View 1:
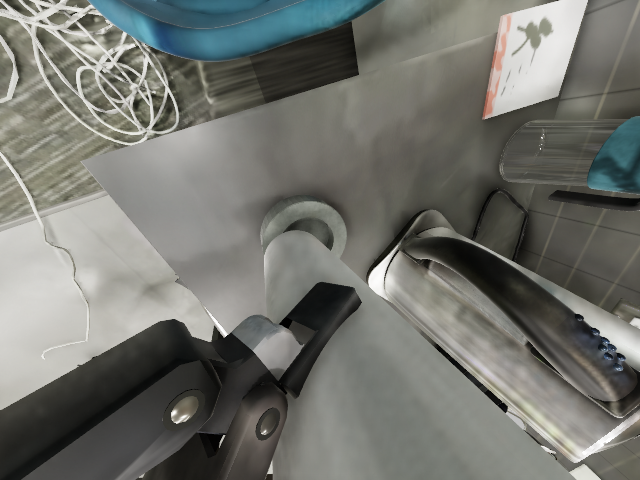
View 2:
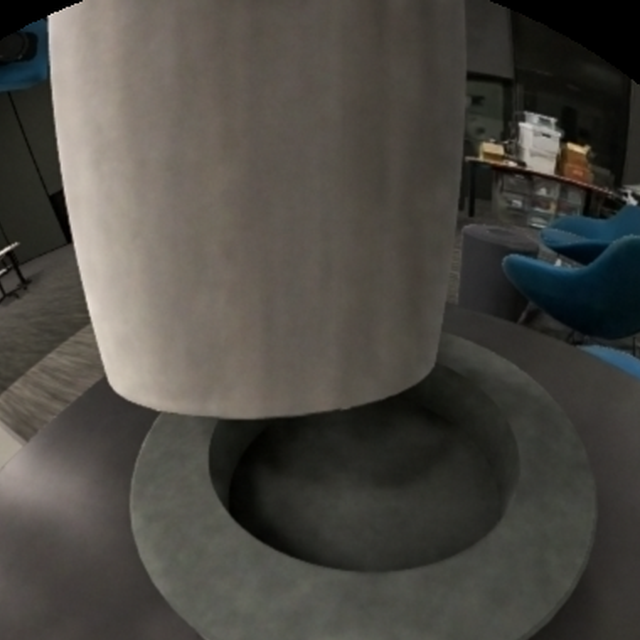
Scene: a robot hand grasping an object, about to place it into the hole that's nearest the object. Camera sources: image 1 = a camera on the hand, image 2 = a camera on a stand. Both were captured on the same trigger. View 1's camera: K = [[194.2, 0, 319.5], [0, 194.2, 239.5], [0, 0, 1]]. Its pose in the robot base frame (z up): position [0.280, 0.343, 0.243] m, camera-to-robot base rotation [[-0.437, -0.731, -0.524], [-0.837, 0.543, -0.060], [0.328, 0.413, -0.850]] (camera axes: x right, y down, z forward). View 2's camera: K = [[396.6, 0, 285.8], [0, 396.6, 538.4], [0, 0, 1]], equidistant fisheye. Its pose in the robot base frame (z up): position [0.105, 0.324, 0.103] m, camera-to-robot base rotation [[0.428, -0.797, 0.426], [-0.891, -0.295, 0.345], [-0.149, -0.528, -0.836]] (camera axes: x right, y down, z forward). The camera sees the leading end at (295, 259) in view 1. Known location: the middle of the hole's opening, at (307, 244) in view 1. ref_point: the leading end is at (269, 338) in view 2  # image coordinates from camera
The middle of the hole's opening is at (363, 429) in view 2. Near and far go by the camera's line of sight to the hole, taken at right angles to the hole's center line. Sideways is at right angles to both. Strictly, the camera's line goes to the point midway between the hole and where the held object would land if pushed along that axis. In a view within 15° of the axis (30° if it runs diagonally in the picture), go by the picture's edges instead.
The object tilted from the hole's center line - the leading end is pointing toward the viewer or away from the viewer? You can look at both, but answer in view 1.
away
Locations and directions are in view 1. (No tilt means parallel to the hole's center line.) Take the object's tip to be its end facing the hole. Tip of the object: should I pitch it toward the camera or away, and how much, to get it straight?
Toward, 11°
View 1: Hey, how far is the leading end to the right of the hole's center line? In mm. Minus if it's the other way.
-20
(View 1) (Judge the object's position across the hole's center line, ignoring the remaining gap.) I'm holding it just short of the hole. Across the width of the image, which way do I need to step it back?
To the right.
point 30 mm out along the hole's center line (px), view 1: (315, 256)
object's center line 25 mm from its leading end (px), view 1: (299, 268)
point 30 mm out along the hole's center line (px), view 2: (359, 294)
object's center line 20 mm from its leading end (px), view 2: (263, 241)
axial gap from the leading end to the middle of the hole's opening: 18 mm
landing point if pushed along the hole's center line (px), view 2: (283, 403)
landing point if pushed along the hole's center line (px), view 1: (291, 251)
